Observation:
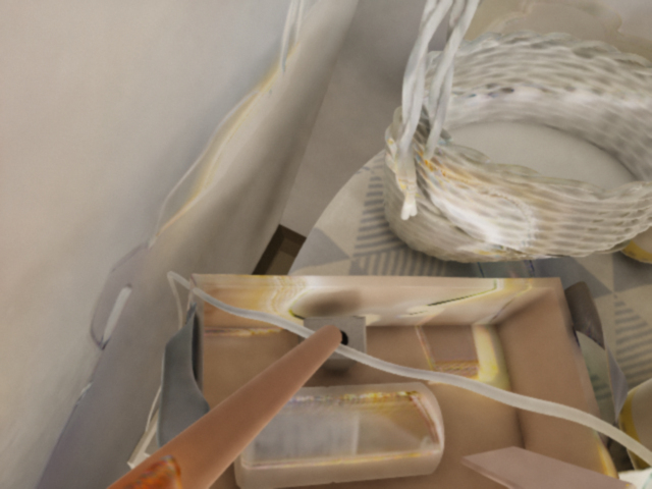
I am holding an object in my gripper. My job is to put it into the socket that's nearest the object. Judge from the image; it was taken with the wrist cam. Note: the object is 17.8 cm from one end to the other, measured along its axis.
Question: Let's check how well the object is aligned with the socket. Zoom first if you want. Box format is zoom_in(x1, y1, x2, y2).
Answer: zoom_in(290, 250, 400, 360)
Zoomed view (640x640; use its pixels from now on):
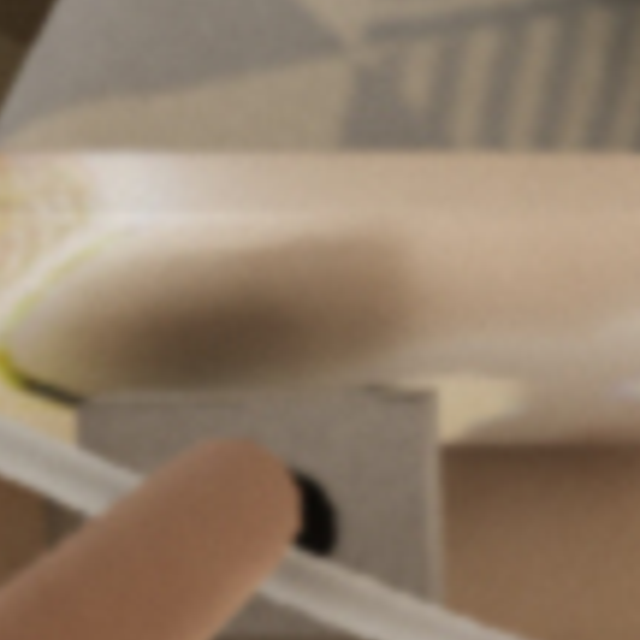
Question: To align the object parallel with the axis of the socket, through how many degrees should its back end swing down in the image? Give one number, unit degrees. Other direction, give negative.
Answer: -4
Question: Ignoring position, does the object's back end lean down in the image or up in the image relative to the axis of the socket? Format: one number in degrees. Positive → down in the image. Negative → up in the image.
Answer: 4
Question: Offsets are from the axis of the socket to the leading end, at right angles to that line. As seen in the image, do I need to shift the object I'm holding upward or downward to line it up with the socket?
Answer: downward
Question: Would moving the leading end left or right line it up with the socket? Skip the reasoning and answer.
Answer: left
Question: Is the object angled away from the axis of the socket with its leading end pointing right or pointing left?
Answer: right
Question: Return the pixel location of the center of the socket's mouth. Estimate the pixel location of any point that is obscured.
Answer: (277, 526)
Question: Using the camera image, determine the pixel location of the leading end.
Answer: (229, 508)
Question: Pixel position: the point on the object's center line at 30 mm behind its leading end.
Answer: (132, 595)
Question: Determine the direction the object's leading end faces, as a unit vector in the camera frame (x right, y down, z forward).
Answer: [0.18, 0.00, 0.98]
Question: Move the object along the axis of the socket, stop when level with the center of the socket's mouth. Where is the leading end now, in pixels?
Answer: (340, 429)
